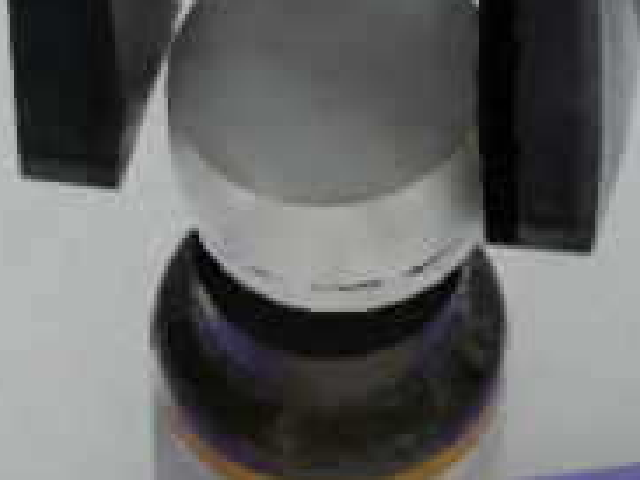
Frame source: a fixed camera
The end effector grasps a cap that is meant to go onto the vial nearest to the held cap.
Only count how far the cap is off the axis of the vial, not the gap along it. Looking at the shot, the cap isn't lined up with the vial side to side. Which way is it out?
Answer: Right
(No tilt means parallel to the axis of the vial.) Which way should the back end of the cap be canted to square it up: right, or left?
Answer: It should be canted right.
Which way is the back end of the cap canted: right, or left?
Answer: It's canted left.
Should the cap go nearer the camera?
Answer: No
